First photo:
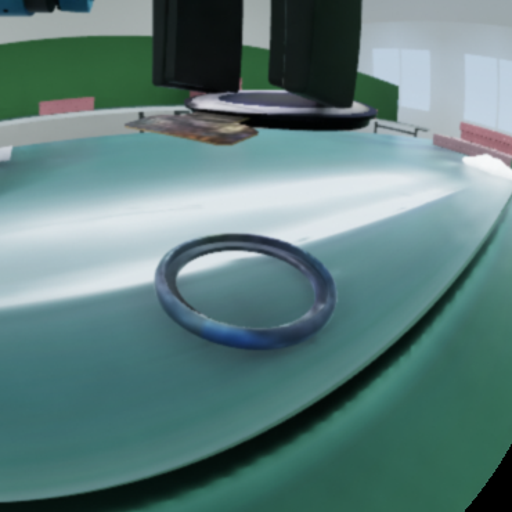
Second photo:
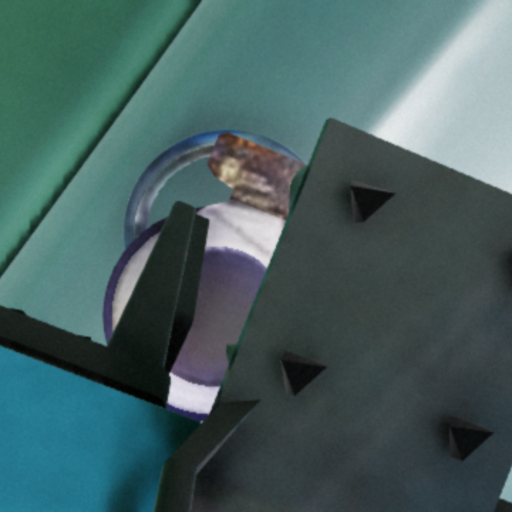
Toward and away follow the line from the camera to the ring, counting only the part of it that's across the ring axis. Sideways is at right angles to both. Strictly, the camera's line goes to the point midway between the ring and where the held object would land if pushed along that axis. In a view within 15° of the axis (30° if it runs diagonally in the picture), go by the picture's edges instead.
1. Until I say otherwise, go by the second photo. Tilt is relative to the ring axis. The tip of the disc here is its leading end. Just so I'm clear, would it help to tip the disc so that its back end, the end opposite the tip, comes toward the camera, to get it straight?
No
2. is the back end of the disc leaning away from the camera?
no
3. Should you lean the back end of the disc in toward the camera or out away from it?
away
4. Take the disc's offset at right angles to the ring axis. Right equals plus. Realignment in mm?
1 mm
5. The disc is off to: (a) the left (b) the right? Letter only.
a
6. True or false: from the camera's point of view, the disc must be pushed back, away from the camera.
True
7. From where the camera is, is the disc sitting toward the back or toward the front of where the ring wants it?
front
